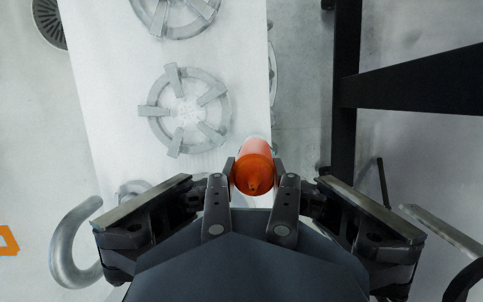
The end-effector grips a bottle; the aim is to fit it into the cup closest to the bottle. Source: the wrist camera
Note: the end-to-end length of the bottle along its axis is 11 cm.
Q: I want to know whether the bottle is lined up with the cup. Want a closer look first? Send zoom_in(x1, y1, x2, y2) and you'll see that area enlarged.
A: zoom_in(180, 80, 300, 200)
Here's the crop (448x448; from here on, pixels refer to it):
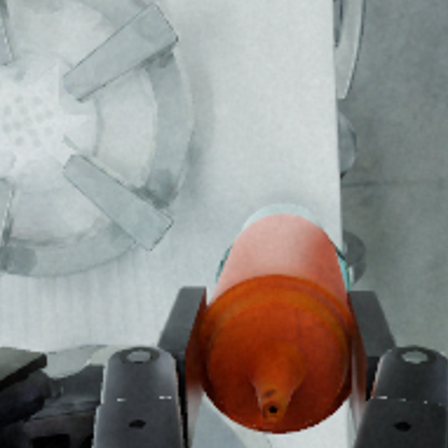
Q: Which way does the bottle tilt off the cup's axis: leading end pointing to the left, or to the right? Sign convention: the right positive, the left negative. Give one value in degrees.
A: 1
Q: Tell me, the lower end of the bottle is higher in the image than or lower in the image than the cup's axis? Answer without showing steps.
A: higher
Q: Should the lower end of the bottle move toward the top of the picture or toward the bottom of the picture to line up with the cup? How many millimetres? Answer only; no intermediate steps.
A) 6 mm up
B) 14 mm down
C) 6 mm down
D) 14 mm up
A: B
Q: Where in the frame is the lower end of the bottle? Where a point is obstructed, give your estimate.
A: (283, 267)
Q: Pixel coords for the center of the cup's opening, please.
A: (282, 289)
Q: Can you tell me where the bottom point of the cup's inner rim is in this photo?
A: (281, 351)
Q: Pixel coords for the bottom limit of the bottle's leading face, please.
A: (282, 320)
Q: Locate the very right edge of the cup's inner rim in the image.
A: (348, 290)
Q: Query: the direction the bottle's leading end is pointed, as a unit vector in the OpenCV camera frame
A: [0.08, -0.22, 0.97]
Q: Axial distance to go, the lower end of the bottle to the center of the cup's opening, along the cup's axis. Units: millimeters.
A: Can't tell exactly when looking along the axis: about 9 to 38 mm. A look from the side would settle it.
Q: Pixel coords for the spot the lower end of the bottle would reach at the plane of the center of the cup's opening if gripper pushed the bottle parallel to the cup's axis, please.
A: (282, 249)
